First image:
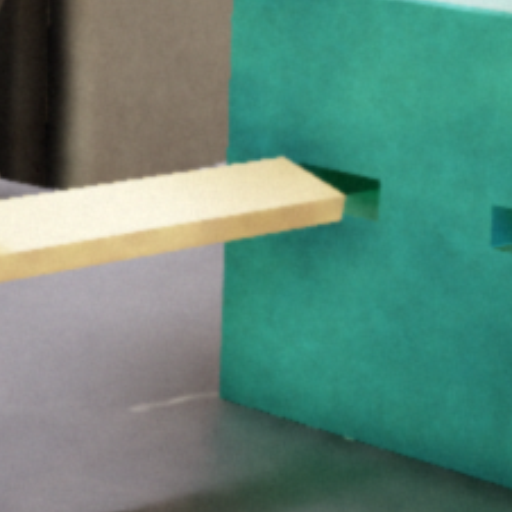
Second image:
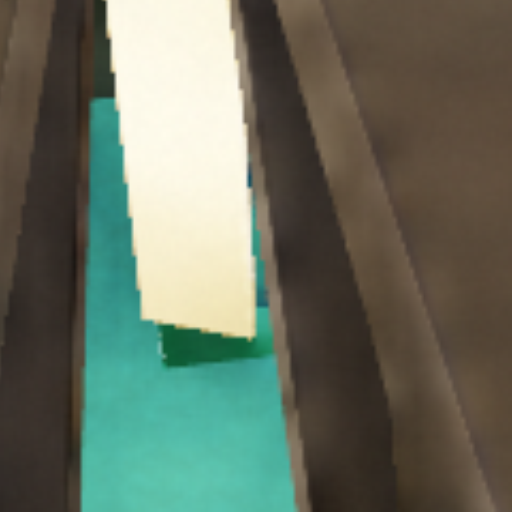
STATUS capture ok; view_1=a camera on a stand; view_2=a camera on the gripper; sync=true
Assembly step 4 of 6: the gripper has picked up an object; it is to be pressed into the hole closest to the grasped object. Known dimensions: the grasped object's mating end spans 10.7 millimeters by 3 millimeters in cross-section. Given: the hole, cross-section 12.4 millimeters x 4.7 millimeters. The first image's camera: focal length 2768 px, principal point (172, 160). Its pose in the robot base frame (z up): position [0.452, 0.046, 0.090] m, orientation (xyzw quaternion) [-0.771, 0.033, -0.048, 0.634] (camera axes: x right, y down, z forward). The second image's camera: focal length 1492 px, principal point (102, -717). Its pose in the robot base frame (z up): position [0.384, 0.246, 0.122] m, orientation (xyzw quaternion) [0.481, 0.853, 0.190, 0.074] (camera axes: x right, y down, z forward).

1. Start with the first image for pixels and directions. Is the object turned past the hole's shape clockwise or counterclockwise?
clockwise
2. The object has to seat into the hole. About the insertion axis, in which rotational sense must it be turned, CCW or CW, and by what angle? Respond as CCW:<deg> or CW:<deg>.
CCW:14
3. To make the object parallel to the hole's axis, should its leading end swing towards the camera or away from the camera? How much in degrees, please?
Away, 1°
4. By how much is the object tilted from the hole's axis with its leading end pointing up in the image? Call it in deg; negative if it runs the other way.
0
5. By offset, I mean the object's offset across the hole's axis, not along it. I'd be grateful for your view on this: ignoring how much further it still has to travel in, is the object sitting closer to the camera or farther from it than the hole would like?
closer
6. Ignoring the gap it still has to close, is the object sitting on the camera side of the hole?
Yes
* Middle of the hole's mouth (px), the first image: (338, 191)
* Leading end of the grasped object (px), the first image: (314, 188)
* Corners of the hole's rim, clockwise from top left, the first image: (298, 162), (380, 180), (378, 222), (296, 203)
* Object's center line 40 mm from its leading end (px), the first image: (32, 233)
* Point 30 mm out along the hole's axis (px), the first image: (140, 225)
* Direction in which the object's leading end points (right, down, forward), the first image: [0.73, -0.11, 0.67]
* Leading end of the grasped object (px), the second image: (199, 315)
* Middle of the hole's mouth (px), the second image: (222, 336)
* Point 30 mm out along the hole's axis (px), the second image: (203, 129)
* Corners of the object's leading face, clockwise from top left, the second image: (147, 292), (255, 306), (253, 338), (143, 323)
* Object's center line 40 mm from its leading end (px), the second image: (175, 18)
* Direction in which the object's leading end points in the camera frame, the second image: [0.08, 0.91, 0.40]
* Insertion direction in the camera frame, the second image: [0.09, 0.91, 0.40]
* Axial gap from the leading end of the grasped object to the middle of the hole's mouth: 6.1 mm
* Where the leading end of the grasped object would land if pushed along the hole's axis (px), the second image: (203, 354)
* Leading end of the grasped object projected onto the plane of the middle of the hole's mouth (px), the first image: (352, 181)
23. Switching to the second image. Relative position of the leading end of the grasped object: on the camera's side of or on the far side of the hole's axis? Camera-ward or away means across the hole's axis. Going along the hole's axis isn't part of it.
Camera's side
